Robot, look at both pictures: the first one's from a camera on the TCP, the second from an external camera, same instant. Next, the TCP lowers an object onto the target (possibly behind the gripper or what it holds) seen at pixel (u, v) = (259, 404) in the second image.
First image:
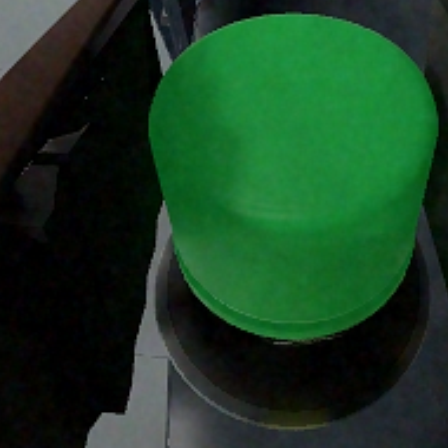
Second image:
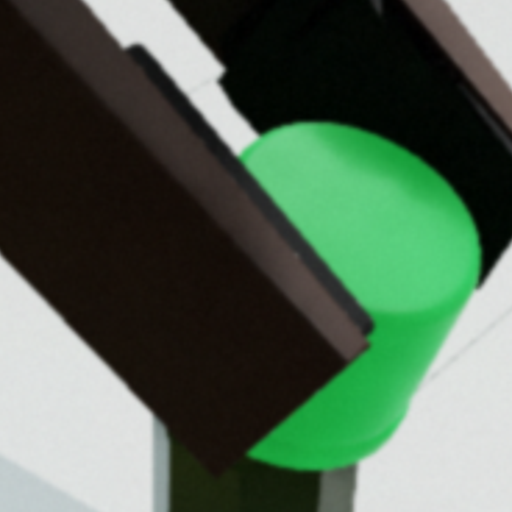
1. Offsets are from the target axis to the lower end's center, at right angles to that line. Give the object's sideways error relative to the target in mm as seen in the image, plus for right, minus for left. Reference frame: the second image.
+2.4 mm
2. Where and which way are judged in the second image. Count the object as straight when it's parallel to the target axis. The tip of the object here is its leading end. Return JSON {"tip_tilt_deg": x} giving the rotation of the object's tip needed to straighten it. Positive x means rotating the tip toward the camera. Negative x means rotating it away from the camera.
{"tip_tilt_deg": 10}
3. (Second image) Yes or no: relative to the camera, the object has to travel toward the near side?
No
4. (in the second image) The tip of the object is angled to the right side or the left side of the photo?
It is angled to the left side.
